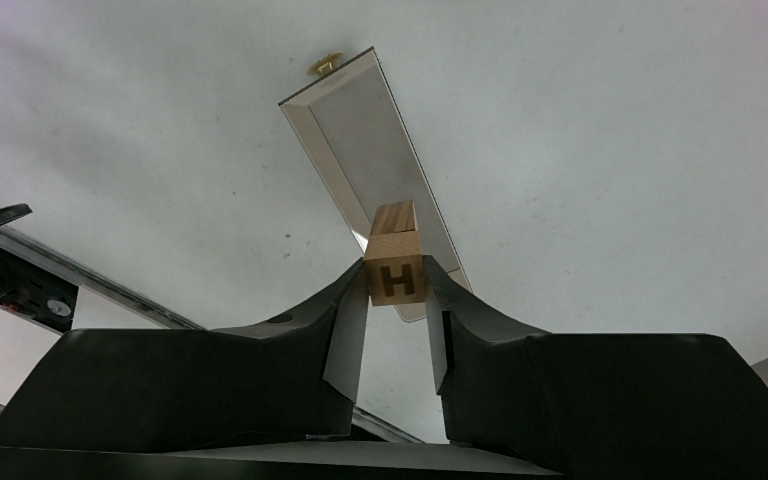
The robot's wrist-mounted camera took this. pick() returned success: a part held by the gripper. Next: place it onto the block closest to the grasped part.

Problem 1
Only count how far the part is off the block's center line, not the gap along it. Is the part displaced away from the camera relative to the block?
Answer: No
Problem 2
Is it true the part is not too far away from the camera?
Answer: Yes
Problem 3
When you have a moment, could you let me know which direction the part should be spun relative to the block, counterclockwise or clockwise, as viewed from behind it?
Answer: Counterclockwise
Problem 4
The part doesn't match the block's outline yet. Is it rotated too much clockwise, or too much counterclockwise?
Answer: It's rotated too much clockwise.
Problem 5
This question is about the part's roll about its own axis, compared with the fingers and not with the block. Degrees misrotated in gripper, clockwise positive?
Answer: -5.7°
